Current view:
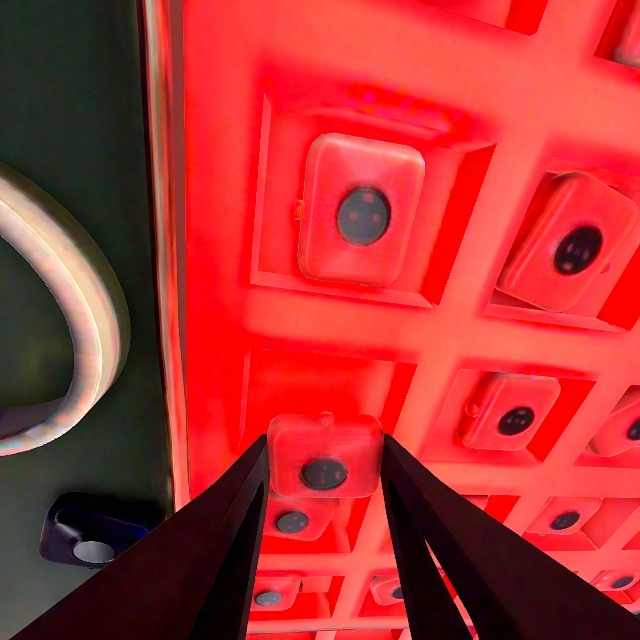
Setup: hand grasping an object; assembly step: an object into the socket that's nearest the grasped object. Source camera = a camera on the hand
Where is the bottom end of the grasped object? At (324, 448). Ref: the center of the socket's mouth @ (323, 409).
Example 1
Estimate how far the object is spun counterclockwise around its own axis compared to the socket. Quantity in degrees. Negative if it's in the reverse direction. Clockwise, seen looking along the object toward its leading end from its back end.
9
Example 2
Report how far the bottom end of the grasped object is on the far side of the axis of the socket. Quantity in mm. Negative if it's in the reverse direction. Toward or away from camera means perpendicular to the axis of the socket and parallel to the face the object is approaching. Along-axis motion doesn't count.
14.1
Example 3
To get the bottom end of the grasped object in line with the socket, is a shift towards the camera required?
yes
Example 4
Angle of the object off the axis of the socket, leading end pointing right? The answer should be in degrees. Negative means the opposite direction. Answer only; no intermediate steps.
5
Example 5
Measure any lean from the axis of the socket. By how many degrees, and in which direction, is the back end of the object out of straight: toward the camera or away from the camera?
3°, toward the camera
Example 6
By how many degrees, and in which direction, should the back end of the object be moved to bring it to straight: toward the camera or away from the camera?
3°, away from the camera
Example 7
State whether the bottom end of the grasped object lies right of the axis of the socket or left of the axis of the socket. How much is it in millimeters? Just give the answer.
left, 1.6 mm
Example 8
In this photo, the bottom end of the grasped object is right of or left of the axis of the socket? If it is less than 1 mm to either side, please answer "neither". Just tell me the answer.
left
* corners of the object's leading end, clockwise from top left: (268, 411), (382, 411), (375, 480), (273, 480)
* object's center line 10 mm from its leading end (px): (325, 470)
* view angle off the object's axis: 46°
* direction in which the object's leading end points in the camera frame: [0.00, -0.37, 0.93]
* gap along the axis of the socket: 5.0 mm
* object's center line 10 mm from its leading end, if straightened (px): (328, 471)
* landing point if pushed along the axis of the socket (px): (323, 437)
